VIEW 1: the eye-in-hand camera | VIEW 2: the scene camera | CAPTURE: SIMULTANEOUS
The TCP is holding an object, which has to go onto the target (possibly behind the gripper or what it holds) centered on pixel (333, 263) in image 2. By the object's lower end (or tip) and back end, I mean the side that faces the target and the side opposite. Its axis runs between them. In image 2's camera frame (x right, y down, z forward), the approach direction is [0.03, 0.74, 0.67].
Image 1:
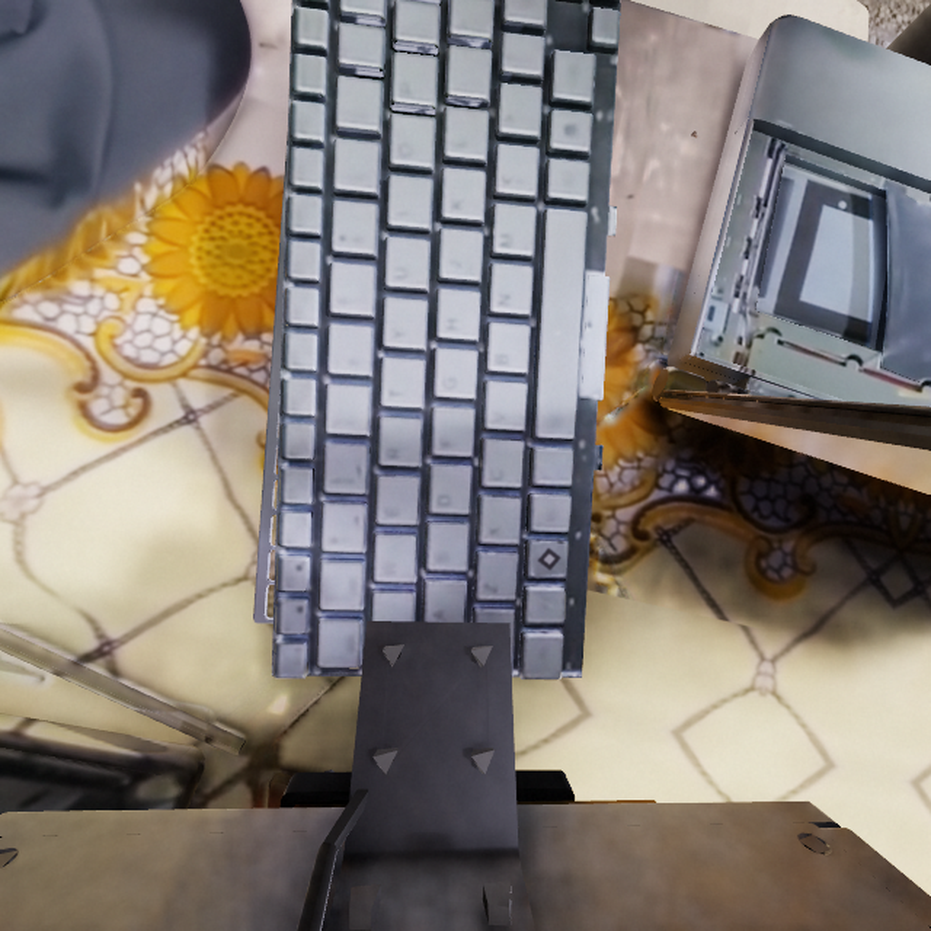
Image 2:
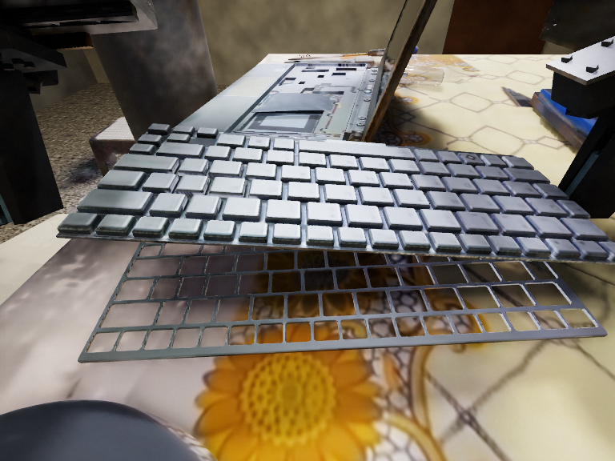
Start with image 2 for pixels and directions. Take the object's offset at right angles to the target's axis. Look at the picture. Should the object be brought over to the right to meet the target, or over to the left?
left
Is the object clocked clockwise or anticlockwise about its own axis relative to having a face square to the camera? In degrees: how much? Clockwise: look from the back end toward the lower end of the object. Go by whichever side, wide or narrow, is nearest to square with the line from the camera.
15° anticlockwise
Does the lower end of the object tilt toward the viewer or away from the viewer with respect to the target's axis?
Toward
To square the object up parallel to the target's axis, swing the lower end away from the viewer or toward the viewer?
Away
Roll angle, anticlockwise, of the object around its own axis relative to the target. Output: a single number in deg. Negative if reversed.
0
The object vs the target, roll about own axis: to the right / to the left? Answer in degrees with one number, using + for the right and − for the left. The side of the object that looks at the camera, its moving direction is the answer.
0
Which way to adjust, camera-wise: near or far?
Near.
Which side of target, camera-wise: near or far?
Far.
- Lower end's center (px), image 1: [451, 301]
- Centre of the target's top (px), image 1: [405, 319]
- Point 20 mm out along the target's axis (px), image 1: [402, 297]
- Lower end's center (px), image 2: [352, 184]
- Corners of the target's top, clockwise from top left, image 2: [153, 216], [496, 199], [611, 336], [74, 363]
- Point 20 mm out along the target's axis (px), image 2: [333, 239]
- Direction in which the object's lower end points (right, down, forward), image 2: [-0.10, 0.75, 0.66]
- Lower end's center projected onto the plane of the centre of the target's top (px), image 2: [348, 241]
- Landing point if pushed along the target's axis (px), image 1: [447, 348]
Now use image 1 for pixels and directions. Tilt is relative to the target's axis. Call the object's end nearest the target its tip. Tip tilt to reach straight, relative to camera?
7° toward the camera.
